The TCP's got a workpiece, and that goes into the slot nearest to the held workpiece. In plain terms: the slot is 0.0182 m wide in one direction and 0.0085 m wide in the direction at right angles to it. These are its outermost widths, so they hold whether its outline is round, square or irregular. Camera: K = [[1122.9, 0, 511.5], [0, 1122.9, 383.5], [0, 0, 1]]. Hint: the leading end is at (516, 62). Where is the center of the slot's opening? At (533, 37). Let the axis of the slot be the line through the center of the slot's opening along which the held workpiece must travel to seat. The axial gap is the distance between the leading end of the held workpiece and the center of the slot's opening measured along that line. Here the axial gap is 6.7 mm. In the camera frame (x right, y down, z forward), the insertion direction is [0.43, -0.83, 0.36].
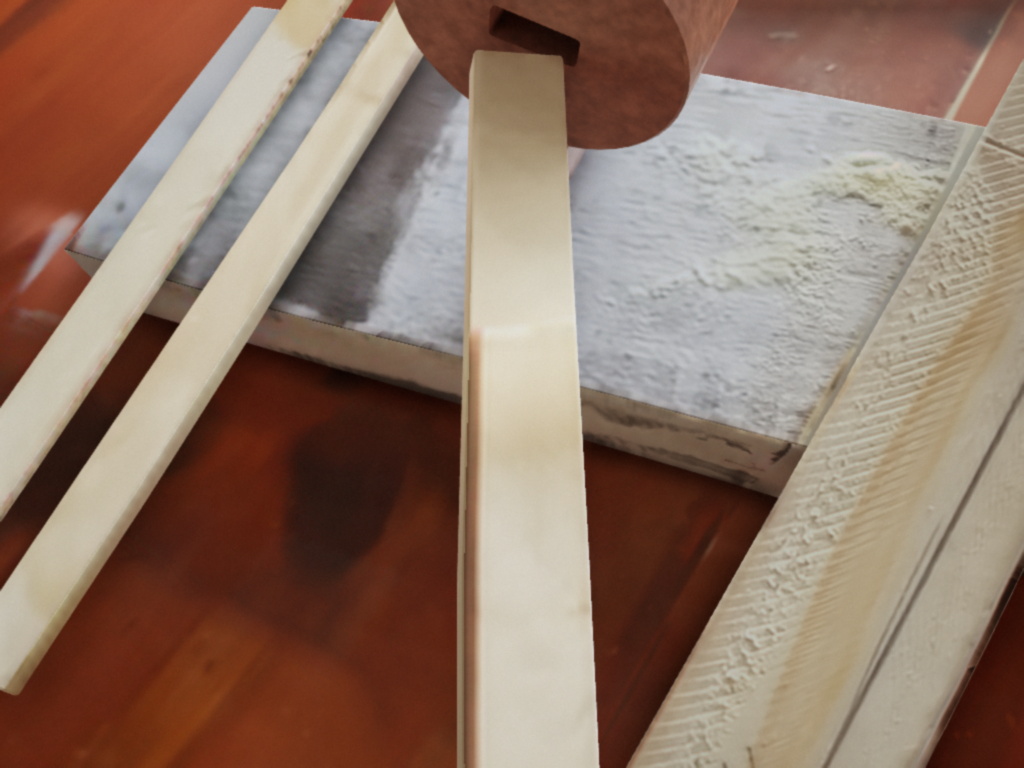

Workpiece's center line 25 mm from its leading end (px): (518, 173)
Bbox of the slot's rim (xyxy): [488, 6, 579, 65]
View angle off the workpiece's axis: 48°
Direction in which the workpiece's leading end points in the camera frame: [-0.01, -0.90, 0.44]
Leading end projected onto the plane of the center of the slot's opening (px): (531, 35)
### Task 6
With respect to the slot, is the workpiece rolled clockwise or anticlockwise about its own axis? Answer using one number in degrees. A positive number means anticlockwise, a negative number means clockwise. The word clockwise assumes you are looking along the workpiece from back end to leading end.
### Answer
-6
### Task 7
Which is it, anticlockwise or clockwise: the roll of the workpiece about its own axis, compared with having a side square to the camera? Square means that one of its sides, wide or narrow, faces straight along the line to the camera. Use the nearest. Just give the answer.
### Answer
Clockwise
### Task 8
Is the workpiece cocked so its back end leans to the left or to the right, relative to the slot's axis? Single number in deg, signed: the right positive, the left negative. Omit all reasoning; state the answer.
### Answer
24
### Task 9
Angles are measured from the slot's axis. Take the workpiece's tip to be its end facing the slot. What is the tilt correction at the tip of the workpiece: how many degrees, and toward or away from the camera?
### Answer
12° toward the camera
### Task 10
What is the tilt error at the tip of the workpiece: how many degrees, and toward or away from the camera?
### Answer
12° away from the camera
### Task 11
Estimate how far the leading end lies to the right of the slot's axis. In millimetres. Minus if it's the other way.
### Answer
-0.4
